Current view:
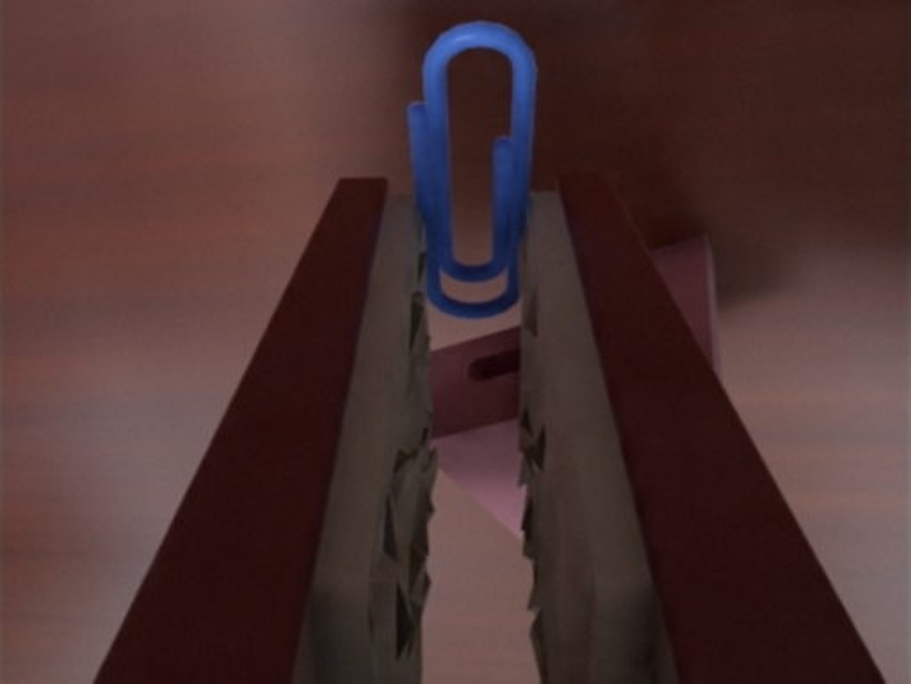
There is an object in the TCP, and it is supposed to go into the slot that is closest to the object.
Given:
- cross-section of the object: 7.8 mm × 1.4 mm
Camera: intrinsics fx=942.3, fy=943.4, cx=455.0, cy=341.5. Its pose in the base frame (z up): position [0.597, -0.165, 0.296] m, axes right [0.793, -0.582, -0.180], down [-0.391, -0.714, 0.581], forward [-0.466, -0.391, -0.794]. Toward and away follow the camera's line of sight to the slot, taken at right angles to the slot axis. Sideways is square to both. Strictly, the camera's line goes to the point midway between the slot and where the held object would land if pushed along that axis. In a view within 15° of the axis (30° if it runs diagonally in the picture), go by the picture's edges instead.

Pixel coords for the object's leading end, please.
(474, 316)
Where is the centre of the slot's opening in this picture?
(513, 360)
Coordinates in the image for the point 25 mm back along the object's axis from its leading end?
(470, 69)
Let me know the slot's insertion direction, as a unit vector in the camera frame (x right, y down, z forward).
[0.47, 0.52, 0.72]
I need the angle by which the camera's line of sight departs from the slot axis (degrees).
41 degrees
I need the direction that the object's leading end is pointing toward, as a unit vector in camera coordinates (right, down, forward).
[0.03, 0.56, 0.83]
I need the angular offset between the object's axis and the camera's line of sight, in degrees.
35 degrees
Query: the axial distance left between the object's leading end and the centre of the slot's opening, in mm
7.0 mm
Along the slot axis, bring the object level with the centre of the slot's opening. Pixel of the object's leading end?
(510, 359)
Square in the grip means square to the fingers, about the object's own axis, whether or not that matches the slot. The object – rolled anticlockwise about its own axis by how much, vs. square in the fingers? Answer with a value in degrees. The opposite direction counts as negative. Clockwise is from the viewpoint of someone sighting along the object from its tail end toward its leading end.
-1
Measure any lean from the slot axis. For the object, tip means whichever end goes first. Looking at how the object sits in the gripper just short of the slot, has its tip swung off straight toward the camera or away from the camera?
Its tip has swung 16° away from the camera.
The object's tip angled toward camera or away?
away
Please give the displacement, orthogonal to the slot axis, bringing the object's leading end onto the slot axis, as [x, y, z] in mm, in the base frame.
[0.2, -0.1, 0.1]
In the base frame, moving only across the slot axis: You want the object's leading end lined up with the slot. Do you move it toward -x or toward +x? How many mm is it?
+x, 0.2 mm
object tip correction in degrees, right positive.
21
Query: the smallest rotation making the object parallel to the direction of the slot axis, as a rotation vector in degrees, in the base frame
[-3, -9, 25]
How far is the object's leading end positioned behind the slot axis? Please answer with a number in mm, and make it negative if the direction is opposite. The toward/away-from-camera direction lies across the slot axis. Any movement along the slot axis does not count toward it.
0.2
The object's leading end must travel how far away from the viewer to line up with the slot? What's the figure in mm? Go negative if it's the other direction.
-0.2
